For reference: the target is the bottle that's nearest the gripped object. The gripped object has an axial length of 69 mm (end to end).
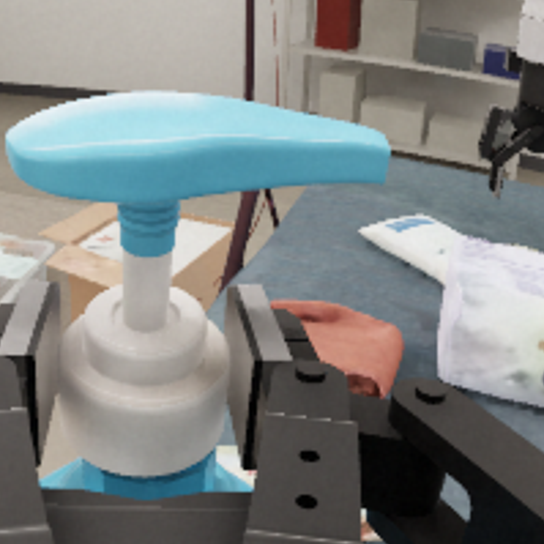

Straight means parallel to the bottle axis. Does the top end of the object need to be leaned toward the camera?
No
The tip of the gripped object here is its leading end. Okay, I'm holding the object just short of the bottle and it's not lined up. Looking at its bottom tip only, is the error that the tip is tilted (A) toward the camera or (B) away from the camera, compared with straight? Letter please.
B
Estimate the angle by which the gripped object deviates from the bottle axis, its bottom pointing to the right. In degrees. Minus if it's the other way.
-1
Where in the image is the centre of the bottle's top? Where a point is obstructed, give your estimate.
(150, 441)
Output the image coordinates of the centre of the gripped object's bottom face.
(142, 414)
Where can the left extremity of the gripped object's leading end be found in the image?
(59, 412)
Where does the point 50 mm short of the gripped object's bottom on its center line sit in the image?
(148, 209)
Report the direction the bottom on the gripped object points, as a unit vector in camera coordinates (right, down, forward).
[-0.01, 0.79, 0.61]
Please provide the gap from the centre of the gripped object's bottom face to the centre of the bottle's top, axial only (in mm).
6.9 mm
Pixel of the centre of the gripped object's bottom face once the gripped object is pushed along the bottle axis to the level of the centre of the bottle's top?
(142, 439)
